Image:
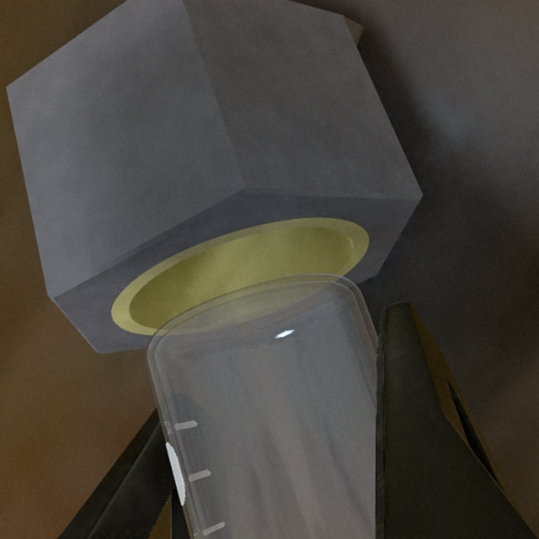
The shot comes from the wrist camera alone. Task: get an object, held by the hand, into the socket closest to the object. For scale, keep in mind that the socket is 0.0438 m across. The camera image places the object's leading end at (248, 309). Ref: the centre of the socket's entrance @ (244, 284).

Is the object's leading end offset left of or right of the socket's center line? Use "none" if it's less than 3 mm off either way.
none

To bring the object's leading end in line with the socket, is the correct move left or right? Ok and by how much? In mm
0.6 mm right

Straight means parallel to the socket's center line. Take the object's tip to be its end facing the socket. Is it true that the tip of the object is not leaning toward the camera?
No

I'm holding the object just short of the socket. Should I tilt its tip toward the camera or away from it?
Away from the camera.

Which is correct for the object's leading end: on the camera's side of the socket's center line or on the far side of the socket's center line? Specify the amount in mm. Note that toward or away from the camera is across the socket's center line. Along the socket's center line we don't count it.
0.5 mm to the camera's side

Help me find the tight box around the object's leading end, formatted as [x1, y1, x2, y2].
[147, 267, 347, 344]

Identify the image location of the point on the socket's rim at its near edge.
(230, 241)

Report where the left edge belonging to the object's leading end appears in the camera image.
(148, 340)

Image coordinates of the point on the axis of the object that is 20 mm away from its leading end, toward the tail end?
(281, 414)

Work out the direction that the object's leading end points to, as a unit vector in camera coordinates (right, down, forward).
[-0.30, -0.92, 0.27]

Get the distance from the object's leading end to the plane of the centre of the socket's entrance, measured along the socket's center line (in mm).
5.0

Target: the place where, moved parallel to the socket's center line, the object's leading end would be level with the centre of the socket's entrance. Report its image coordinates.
(241, 284)
